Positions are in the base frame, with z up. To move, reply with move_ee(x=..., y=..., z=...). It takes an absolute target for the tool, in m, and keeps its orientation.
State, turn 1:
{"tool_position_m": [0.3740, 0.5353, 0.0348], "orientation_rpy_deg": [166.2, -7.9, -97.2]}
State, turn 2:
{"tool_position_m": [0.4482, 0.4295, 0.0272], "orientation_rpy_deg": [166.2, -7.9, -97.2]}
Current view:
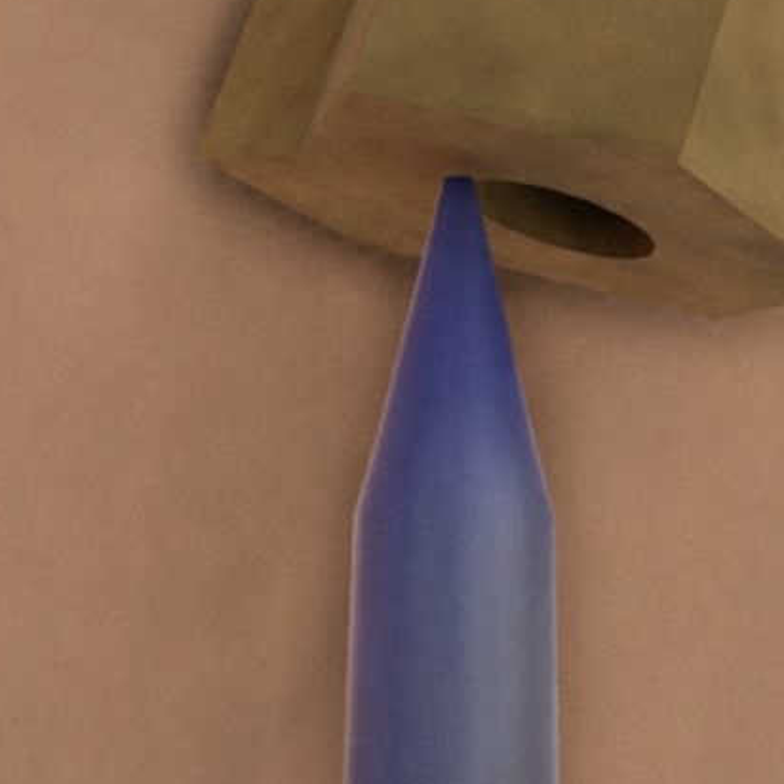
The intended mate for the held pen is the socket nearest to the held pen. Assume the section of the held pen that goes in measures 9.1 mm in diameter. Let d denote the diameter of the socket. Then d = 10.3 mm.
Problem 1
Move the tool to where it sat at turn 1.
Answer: move_ee(x=0.3740, y=0.5353, z=0.0348)
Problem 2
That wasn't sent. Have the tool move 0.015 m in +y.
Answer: move_ee(x=0.4482, y=0.4445, z=0.0272)
